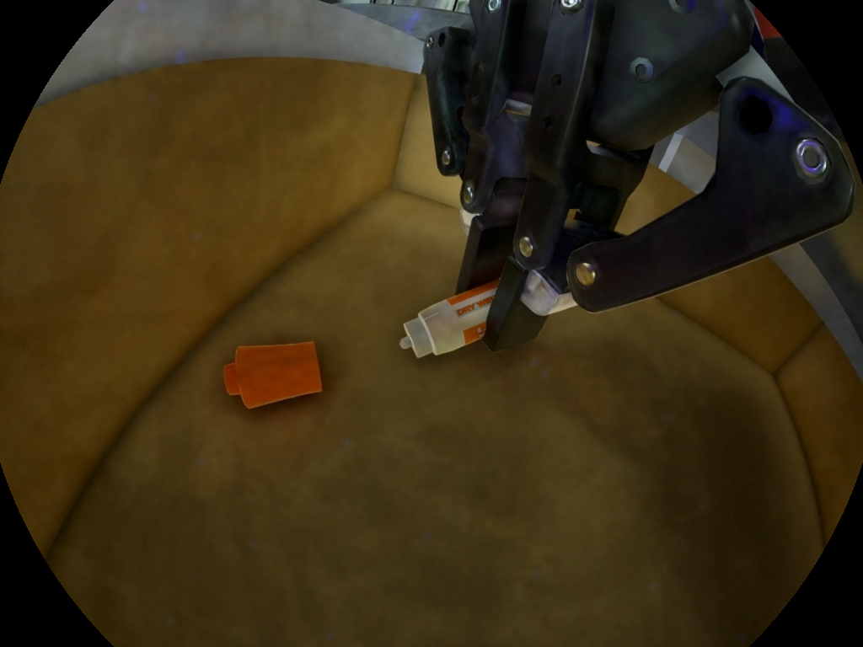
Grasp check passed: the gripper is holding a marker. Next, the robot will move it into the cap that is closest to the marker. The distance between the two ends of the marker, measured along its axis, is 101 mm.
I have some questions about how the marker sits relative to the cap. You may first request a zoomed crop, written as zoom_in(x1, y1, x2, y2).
zoom_in(260, 260, 550, 550)
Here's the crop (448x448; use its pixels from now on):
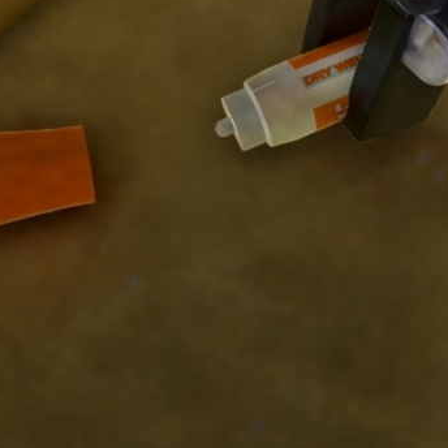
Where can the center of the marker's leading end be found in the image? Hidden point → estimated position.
[215, 131]
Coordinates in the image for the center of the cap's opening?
[87, 163]
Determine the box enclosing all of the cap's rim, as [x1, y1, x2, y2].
[81, 129, 94, 198]
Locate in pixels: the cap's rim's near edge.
[90, 164]
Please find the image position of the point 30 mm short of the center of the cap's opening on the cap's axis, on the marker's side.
[226, 140]
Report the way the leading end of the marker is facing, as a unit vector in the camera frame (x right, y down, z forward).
[-0.91, 0.37, -0.16]
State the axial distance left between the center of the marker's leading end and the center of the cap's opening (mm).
29 mm
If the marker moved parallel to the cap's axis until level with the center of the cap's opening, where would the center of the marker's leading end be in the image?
[85, 152]
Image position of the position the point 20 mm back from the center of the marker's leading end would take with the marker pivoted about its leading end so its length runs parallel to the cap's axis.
[295, 118]
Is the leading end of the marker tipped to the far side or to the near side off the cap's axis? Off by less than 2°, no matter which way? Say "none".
Far side
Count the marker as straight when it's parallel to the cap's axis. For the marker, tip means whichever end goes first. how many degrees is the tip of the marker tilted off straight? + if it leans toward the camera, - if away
-17.0°
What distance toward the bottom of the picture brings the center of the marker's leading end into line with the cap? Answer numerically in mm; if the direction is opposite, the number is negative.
2
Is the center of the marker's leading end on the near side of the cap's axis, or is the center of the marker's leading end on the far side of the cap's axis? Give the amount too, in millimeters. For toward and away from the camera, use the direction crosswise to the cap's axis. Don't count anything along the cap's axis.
Can't tell exactly from this view: probably between 4 mm to the near side and 13 mm to the far side. A closer look or another angle would help.
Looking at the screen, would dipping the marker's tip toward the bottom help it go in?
No
